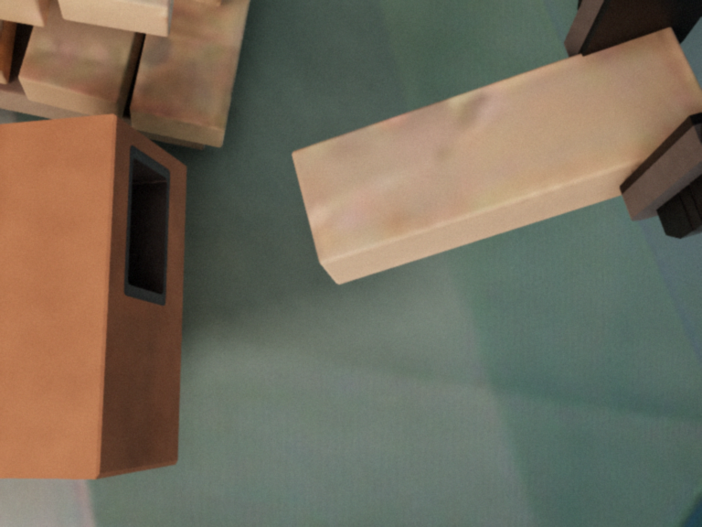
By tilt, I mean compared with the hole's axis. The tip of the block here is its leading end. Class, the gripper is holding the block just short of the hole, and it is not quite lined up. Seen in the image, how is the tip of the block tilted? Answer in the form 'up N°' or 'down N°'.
down 14.7°
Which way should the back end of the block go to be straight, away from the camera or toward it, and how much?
Toward the camera, 5.6 degrees.
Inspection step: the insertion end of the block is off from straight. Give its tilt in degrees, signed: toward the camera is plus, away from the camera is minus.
5.6°
